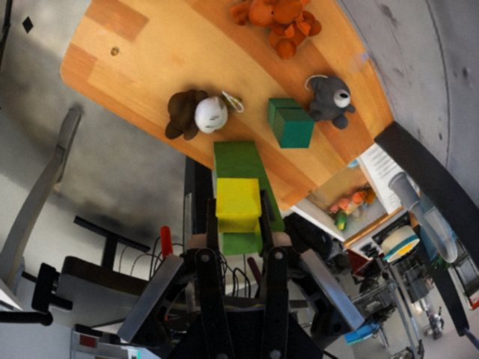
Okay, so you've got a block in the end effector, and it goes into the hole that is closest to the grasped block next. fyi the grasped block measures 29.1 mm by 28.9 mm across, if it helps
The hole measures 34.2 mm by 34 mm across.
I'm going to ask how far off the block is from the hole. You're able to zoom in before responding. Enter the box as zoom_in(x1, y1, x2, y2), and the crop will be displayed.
zoom_in(180, 160, 300, 280)
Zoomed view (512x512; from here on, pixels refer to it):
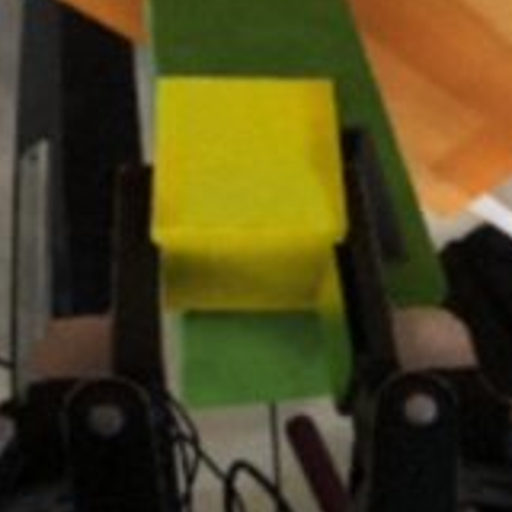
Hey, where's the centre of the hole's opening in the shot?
(298, 196)
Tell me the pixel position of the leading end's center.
(238, 238)
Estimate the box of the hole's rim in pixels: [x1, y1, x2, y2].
[202, 129, 401, 274]
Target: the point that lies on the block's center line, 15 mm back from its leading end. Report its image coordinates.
(243, 196)
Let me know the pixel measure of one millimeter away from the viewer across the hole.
3.9
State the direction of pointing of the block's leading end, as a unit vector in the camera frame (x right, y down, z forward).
[-0.06, 0.62, 0.78]
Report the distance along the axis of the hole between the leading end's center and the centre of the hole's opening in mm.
4.5 mm
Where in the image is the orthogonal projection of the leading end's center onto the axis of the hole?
(300, 181)
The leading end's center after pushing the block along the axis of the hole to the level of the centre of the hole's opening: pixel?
(237, 253)
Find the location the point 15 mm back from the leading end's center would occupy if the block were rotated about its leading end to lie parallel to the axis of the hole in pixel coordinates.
(243, 185)
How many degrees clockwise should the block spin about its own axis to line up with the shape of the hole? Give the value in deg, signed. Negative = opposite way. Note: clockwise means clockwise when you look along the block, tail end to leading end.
-6
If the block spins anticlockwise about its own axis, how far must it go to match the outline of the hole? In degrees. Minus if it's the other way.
6
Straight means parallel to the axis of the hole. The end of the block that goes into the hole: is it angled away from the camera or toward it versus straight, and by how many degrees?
Away from the camera, 9°
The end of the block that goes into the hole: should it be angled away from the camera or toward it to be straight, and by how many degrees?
Toward the camera, 9°
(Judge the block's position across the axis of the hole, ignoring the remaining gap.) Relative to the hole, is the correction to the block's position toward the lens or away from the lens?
Away from the lens
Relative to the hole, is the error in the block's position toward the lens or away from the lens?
Toward the lens
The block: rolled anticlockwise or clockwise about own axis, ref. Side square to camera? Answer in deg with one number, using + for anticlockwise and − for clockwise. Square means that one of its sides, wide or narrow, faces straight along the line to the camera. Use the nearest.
6
